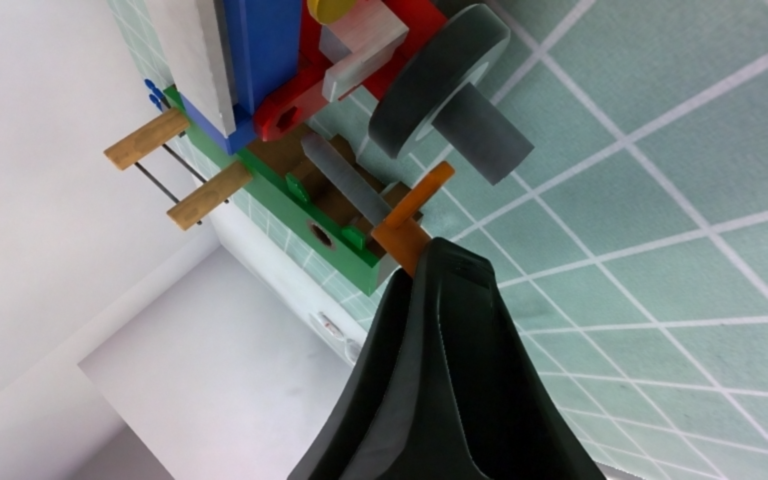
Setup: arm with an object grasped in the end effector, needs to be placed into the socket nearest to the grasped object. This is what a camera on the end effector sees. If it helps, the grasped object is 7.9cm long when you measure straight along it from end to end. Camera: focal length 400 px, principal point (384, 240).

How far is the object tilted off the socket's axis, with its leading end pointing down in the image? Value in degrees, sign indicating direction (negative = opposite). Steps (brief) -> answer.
Leading end at (305, 136)
50 mm back along its center line: (412, 248)
If it were straight, that would be at (415, 245)
The difference has a component of 3.7 px down in the image
At about 3.12 px/mm, that's 3.7 / 3.12 = 1.2 mm
Its back end leans asin(1.2 / 50) = 1° that way, so its leading end points up in the image
Answer: -1
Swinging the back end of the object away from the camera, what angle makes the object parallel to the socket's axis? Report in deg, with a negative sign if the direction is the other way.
+1
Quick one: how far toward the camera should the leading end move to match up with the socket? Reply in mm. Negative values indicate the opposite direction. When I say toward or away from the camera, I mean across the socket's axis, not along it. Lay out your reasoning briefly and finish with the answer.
Leading end at (305, 136), socket at (288, 119)
Gap along the axis ≈ 5.5 mm
Pushed straight in, it lands at (293, 124)
Its miss has a component of 7.3 px away from the camera
Scale that way ≈ 1.18 px/mm
Offset = 7.3 / 1.18 = 6.2 mm
Answer: +6.2
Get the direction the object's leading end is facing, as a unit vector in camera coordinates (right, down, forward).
[-0.69, -0.72, 0.02]
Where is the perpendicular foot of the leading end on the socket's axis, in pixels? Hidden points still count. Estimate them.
(301, 131)
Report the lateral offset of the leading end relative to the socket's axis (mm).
6.1 mm
